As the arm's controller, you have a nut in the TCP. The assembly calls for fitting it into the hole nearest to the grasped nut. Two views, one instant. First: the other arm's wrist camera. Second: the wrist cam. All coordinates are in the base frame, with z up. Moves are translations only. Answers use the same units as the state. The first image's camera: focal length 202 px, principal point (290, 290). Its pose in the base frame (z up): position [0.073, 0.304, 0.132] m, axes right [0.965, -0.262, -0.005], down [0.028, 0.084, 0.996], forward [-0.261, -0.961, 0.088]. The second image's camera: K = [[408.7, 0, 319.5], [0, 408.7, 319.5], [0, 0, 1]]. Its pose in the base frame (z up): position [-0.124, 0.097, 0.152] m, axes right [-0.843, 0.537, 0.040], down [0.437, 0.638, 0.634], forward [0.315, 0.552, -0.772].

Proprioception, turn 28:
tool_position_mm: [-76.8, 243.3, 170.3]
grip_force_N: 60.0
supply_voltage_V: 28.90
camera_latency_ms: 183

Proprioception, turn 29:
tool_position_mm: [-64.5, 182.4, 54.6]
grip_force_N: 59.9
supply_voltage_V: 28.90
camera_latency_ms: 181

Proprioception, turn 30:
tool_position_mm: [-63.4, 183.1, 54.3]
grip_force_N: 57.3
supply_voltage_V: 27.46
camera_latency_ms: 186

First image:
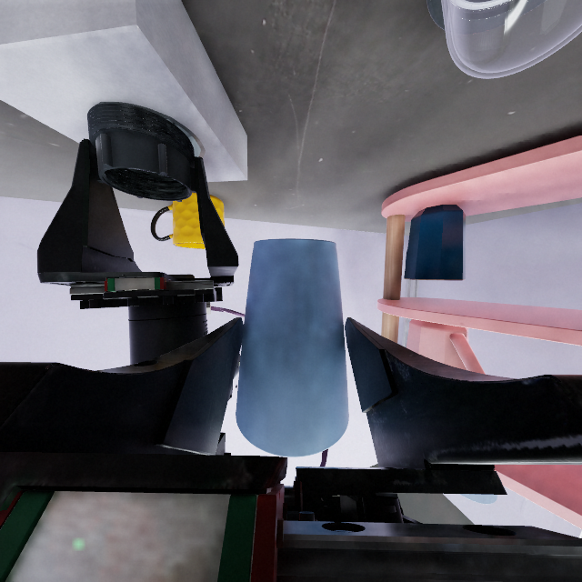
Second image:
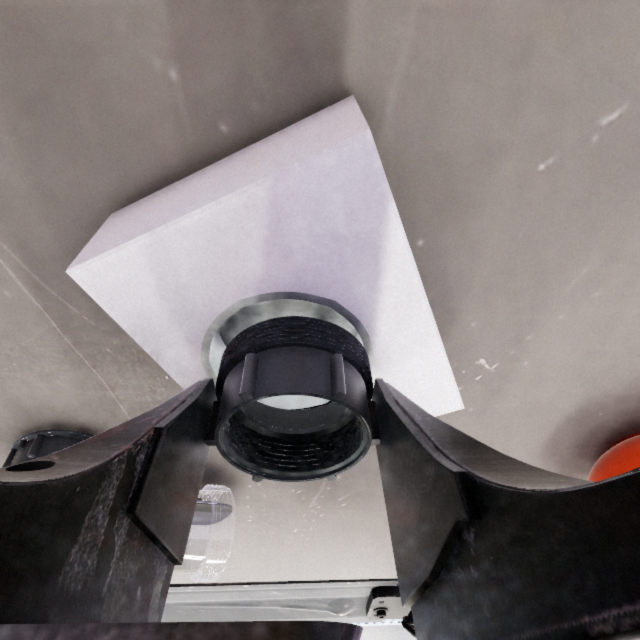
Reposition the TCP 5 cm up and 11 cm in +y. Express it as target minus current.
[0.0, 110.0, 50.0]
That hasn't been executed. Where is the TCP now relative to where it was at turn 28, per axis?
[13.4, -60.2, -116.0]
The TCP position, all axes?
[-63.4, 183.1, 54.3]
